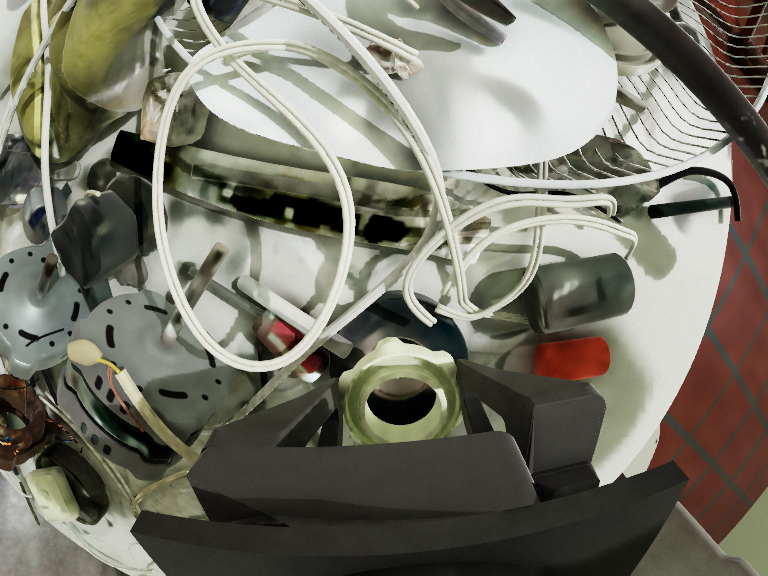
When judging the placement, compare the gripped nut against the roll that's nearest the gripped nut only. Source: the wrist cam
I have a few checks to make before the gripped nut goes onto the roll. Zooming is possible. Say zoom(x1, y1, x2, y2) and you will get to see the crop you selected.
zoom(240, 200, 540, 500)
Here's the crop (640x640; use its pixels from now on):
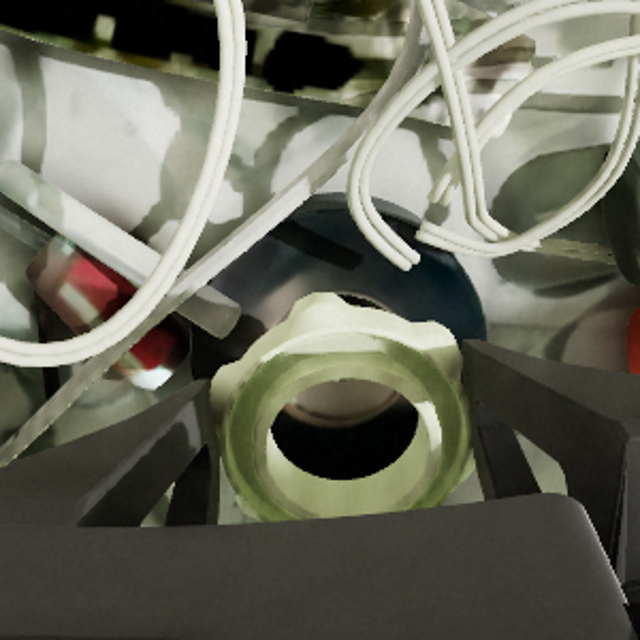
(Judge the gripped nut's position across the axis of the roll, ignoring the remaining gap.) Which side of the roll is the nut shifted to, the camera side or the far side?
The camera side, 5.3 mm.
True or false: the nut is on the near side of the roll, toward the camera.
True
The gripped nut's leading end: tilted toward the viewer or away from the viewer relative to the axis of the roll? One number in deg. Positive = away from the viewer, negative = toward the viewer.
0
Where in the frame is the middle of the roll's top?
[340, 357]
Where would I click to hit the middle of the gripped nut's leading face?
[344, 416]
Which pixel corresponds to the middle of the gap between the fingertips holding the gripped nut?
[338, 389]
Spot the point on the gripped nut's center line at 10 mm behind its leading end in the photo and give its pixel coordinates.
[346, 440]
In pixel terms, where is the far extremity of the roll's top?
[352, 485]
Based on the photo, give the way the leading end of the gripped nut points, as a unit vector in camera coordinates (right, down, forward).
[0.00, -0.20, 0.98]
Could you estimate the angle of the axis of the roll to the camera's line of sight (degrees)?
23
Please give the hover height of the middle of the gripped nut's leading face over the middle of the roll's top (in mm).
42.8
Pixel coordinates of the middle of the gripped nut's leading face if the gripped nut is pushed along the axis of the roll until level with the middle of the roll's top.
[337, 338]
